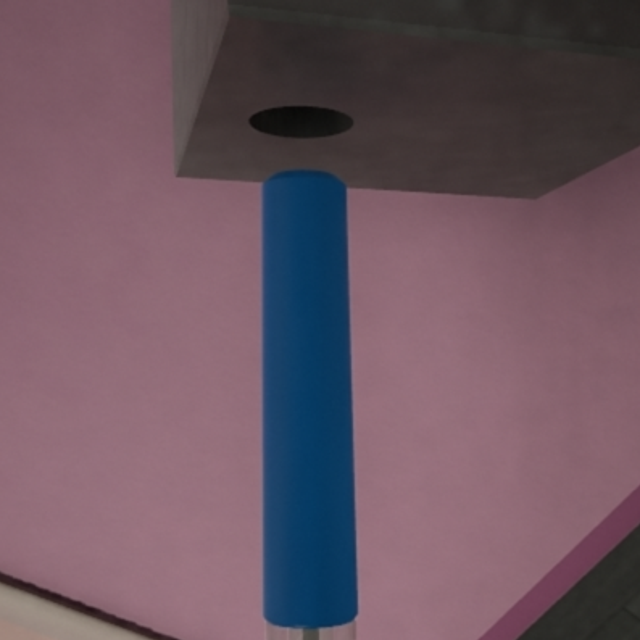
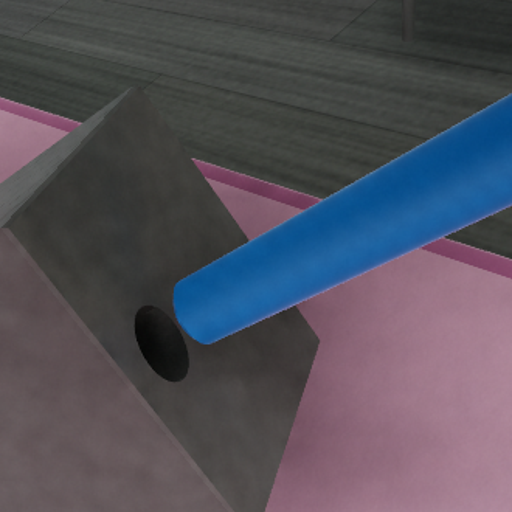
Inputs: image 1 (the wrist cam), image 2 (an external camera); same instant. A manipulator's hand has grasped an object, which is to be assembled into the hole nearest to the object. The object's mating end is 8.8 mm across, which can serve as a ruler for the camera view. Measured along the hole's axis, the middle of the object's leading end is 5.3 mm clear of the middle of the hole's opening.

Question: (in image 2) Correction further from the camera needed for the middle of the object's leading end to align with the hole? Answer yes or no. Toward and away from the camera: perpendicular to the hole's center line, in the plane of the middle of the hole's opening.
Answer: Yes

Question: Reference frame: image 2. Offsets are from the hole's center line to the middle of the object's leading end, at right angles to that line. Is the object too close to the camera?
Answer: Yes.

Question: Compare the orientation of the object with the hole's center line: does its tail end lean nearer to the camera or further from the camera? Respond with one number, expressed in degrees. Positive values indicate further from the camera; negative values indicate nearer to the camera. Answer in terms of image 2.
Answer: 1

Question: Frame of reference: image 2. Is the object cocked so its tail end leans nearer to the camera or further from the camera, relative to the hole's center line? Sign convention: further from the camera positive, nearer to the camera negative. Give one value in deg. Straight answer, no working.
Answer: 1

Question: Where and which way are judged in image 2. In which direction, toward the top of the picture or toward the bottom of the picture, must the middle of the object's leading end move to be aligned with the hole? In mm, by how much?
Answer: Down, 1 mm

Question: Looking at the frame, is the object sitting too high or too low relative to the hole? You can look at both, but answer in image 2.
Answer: Too high
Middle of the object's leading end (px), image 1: (303, 177)
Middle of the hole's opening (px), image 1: (301, 122)
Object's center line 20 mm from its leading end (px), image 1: (307, 398)
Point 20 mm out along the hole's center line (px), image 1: (303, 342)
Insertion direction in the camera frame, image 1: [0.00, -1.00, -0.09]
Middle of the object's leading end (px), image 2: (189, 315)
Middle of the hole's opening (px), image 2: (162, 343)
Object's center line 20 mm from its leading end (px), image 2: (347, 234)
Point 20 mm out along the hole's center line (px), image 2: (308, 267)
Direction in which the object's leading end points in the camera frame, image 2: [-0.74, 0.35, 0.57]
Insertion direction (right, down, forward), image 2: [-0.73, 0.35, 0.59]
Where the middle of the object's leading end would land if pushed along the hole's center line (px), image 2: (154, 334)
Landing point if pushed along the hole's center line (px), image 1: (303, 117)
